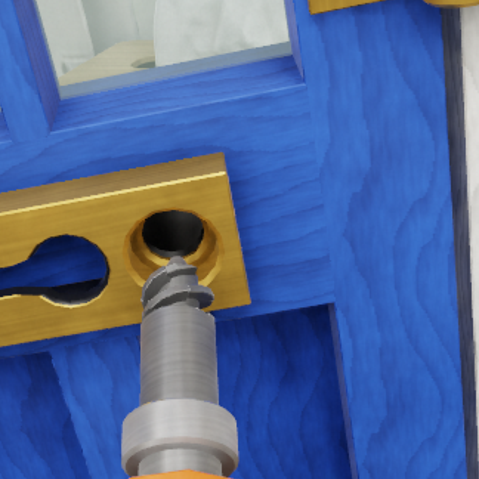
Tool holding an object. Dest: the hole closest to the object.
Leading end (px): [177, 258]
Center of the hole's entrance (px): [173, 252]
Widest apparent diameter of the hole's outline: 91 px
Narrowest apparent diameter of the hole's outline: 78 px
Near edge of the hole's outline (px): [172, 211]
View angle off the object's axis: 52.0 degrees
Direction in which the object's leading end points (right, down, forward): [-0.01, -0.77, 0.64]
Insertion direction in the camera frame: [-0.01, -0.48, 0.88]
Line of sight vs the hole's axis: 29.7 degrees
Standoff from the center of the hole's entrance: 0.0182 m
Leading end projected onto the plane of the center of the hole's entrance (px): [175, 210]
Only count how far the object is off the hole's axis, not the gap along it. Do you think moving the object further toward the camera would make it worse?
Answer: Yes
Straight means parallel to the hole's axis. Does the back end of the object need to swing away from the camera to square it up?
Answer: No
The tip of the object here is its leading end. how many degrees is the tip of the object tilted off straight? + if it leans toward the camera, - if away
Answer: +21.8°
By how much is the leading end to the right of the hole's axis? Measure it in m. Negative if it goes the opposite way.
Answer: 0.0007
